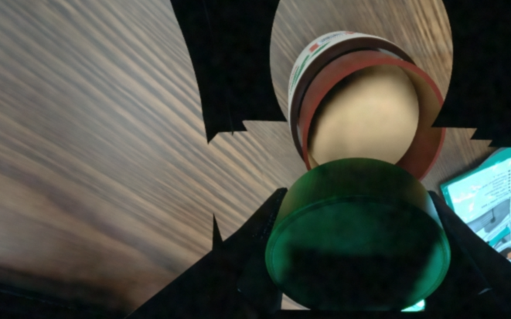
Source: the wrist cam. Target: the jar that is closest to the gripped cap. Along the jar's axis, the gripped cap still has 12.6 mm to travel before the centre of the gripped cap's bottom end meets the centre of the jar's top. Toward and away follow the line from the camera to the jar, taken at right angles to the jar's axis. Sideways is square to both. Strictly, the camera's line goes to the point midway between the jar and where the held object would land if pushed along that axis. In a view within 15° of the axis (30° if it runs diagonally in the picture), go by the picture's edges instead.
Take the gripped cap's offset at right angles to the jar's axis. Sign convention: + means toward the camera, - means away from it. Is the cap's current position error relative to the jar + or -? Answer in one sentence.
The error is -.

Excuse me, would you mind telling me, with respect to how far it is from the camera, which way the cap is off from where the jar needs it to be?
Too far from the camera

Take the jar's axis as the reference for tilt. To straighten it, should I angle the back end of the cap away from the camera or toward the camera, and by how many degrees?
Away from the camera, 7 degrees

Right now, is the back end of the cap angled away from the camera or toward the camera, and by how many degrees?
Toward the camera, 7 degrees

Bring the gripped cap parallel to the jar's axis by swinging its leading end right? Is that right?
No

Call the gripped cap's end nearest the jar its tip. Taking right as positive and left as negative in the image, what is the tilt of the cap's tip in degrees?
11°

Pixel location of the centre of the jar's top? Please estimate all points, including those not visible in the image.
[376, 147]

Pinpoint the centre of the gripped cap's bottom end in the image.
[356, 229]

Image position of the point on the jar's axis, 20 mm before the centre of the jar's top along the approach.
[393, 171]

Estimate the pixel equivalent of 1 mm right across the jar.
2.5

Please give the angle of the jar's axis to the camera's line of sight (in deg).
29

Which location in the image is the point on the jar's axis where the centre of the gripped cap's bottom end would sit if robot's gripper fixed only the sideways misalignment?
[386, 161]

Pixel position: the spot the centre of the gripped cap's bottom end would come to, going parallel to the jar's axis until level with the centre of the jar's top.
[350, 212]
